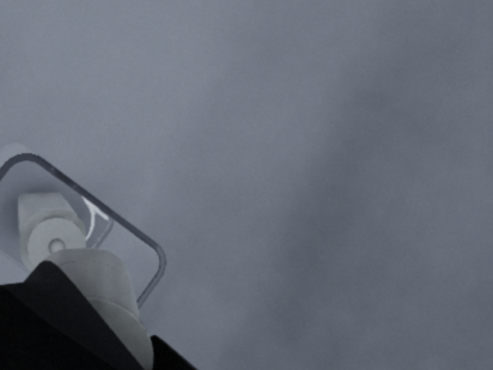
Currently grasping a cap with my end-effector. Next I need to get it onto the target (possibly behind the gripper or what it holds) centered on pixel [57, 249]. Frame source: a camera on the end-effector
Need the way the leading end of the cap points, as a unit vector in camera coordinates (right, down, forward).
[-0.06, -0.25, 0.97]
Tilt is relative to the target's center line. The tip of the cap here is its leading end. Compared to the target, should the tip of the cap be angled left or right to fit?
Left.
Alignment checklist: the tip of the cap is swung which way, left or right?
right
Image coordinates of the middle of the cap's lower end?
[81, 292]
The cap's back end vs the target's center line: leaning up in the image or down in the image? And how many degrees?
Down, 13.0°
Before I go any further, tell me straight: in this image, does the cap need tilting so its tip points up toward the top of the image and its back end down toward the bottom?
No
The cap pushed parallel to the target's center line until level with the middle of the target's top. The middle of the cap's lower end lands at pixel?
[58, 244]
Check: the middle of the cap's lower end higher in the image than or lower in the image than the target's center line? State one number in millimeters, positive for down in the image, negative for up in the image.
-1.6
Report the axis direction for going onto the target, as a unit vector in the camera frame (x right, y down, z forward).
[-0.18, -0.02, 0.98]
